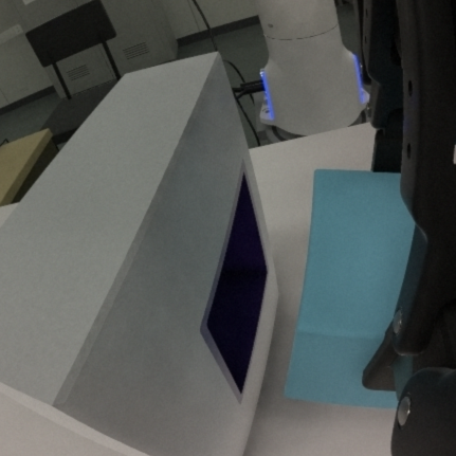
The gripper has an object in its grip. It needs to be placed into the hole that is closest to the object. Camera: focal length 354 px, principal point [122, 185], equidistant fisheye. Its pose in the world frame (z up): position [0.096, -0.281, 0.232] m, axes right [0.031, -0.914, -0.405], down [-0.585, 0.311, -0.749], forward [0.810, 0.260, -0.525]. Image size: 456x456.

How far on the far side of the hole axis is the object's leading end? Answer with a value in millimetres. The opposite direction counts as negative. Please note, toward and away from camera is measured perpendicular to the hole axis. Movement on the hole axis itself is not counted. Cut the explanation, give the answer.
-0.6
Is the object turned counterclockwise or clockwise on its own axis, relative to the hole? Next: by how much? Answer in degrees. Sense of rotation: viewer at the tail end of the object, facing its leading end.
0°
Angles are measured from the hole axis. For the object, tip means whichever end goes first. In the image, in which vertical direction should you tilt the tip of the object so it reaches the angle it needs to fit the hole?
Down
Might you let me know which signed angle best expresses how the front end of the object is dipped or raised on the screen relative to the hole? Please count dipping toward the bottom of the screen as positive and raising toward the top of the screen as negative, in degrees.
-6°
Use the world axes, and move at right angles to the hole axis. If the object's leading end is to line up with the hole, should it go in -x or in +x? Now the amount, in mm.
+x, 0.3 mm
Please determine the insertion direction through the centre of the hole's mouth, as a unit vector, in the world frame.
[0.38, 0.93, 0.00]
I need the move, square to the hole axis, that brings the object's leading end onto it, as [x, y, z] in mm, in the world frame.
[0.3, -0.1, -0.5]
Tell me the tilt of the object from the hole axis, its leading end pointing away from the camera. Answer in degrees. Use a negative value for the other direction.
-3
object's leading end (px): [303, 291]
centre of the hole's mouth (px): [246, 290]
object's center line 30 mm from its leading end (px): [385, 297]
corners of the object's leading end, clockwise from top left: [314, 166], [307, 271], [295, 329], [282, 397]
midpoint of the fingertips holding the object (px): [393, 297]
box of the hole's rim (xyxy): [205, 170, 267, 395]
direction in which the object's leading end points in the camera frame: [-0.85, -0.04, 0.52]
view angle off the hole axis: 77°
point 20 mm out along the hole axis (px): [300, 291]
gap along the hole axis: 21.1 mm
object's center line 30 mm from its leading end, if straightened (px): [387, 289]
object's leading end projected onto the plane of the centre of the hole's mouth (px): [246, 290]
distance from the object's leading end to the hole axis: 0.6 mm
